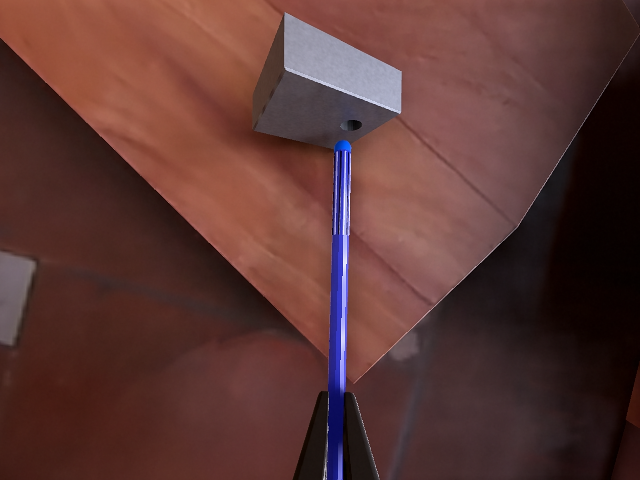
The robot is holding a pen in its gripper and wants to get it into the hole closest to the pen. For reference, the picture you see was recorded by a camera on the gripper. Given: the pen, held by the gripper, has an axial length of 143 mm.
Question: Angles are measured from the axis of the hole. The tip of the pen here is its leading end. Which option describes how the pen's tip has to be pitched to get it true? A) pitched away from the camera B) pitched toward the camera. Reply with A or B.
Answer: B

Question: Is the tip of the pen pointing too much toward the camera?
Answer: No

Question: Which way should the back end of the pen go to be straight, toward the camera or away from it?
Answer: Away from the camera, by 4°.

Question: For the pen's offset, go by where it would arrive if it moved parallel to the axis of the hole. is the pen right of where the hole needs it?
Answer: no

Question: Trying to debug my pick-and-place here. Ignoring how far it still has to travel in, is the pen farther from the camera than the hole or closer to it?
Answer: Farther
